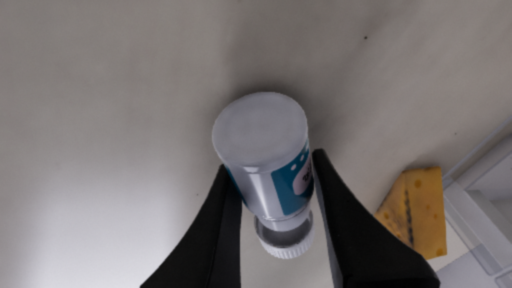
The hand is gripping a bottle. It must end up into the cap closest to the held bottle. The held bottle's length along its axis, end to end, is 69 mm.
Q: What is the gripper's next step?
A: Shift the bottle 0.2 cm left. Then push it straight in.
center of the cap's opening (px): (282, 218)
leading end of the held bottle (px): (282, 204)
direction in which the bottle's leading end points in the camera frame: [0.21, 0.61, 0.76]
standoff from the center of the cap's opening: 1.7 cm
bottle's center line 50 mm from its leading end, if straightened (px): (266, 149)
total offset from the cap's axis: 0.2 cm
